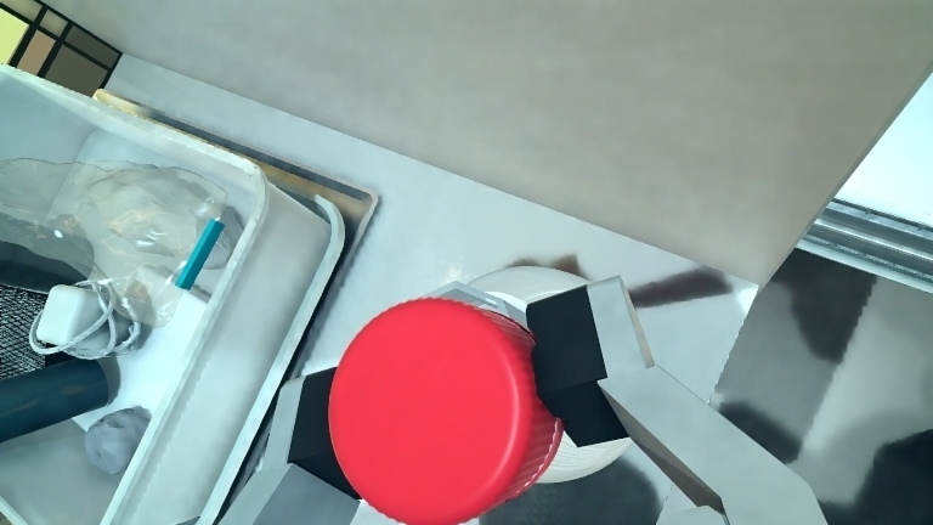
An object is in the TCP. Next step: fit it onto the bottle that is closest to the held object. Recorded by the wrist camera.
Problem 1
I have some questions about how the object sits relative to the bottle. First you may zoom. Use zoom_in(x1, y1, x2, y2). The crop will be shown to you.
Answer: zoom_in(290, 155, 660, 525)
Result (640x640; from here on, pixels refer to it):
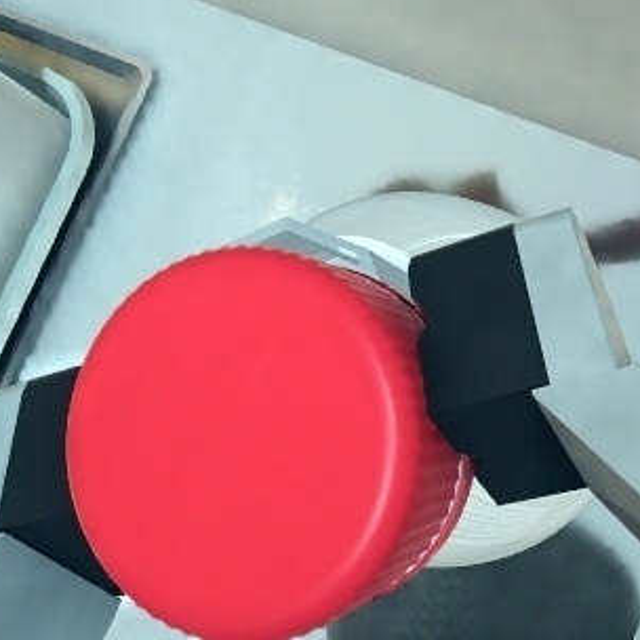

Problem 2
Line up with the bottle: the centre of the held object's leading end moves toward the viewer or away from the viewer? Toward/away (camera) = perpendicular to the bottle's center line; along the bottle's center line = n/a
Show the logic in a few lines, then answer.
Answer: Leading end at [316, 430], bottle at [281, 338]
Gap along the axis ≈ 3.9 mm
Pushed straight on, it lands at [329, 430]
Its miss has a component of 59.1 px toward the viewer
Scale that way ≈ 9.07 px/mm
Offset = 59.1 / 9.07 = 6.5 mm
Answer: away
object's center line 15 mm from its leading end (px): [256, 434]
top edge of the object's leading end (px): [334, 269]
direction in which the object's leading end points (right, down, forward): [0.34, 0.21, 0.91]
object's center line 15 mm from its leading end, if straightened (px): [256, 430]
